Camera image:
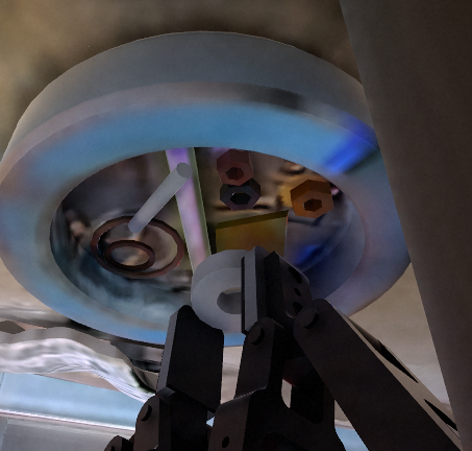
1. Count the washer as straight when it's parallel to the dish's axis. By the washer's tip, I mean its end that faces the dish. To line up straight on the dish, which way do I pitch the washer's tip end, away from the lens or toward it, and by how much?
Toward the lens, 15.5°
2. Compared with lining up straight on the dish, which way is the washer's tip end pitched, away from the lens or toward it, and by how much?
Away from the lens, 15.5°
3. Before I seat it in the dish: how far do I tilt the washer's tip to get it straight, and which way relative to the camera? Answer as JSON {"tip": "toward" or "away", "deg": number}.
{"tip": "toward", "deg": 15.5}
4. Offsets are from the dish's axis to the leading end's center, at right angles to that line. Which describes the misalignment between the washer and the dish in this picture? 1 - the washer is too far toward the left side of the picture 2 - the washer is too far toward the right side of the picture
2
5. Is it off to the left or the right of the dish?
right
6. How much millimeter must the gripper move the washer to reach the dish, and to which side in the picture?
10 mm to the left
